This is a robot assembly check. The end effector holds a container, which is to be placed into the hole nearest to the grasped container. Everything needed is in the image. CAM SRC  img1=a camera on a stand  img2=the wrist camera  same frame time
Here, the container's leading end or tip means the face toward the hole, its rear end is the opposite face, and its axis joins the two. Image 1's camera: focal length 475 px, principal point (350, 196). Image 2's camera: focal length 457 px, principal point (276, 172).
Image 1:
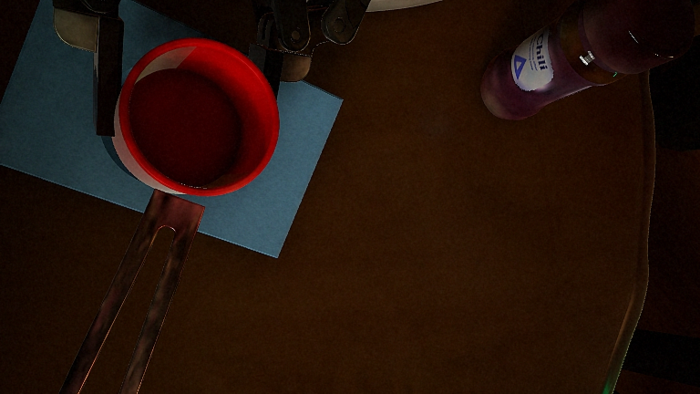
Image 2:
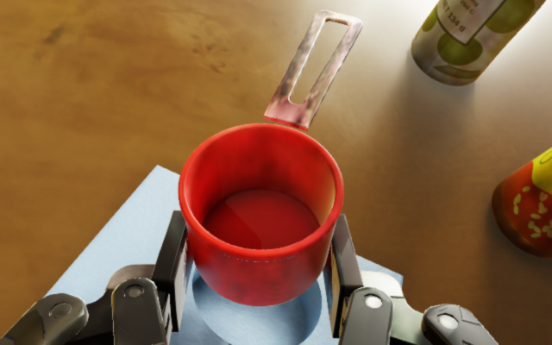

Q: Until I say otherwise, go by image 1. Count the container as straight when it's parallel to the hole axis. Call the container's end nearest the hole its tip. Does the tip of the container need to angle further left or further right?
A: Further right
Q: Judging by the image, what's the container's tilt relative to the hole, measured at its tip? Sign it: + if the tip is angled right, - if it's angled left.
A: -15°
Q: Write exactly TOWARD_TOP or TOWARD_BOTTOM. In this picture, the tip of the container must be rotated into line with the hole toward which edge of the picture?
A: TOWARD_TOP
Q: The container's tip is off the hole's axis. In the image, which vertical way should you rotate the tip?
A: Up
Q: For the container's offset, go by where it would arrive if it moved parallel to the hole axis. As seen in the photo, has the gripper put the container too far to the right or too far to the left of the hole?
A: It has put it too far to the right.
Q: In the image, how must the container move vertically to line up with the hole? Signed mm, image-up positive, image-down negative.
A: +1.2 mm
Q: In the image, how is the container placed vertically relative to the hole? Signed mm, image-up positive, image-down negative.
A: -1.2 mm
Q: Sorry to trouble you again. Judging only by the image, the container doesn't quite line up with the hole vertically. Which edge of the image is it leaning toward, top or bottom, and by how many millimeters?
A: Bottom, 1.2 mm
